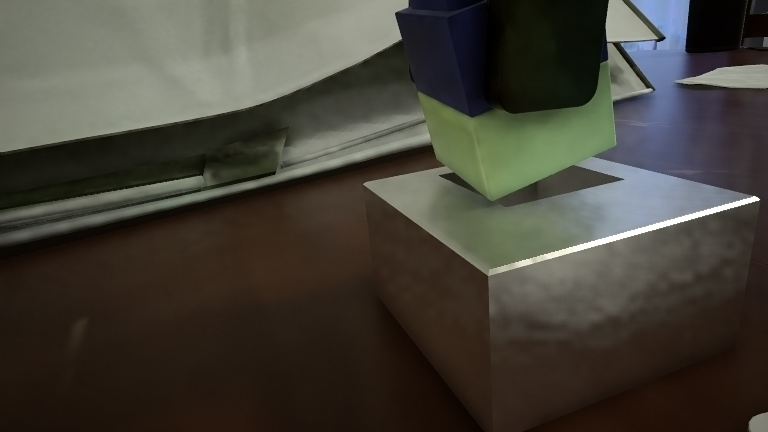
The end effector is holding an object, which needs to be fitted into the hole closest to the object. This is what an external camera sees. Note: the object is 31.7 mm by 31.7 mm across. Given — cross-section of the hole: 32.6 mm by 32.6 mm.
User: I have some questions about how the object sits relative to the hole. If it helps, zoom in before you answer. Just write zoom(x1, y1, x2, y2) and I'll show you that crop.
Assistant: zoom(390, 0, 710, 320)
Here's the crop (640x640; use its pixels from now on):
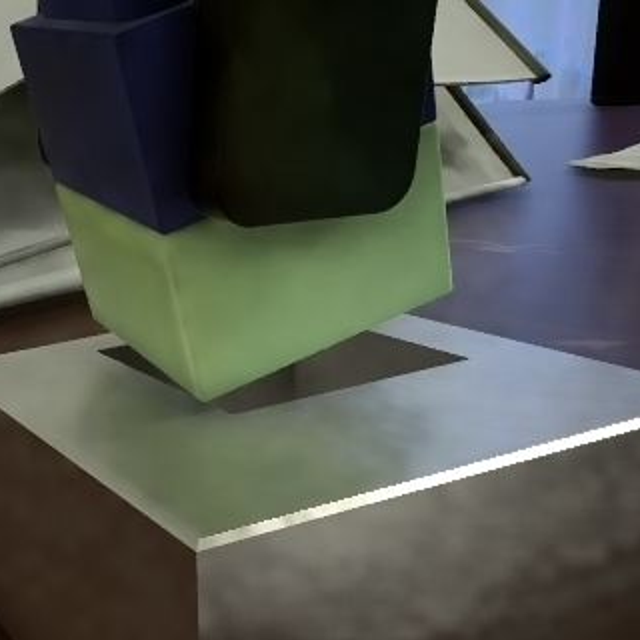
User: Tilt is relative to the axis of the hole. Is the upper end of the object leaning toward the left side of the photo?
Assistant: Yes
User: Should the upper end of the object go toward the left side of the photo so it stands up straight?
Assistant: No
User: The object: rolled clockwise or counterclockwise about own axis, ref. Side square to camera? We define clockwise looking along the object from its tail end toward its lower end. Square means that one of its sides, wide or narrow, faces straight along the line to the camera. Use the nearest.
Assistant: counterclockwise
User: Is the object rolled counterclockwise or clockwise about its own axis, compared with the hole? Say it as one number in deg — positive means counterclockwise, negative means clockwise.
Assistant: -5.2
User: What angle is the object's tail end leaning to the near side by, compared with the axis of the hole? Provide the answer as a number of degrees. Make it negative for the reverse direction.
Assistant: 12.4
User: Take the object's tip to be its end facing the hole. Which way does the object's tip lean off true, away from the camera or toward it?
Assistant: Away
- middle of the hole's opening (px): (268, 354)
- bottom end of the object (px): (255, 306)
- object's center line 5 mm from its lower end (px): (248, 270)
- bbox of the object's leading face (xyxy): [92, 231, 454, 405]
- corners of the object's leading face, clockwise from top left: (92, 319), (295, 231), (454, 292), (203, 405)
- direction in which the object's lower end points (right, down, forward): [0.31, 0.83, 0.47]
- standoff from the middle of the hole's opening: 0.64 cm
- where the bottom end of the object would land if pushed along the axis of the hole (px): (256, 356)
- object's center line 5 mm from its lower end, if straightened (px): (255, 266)
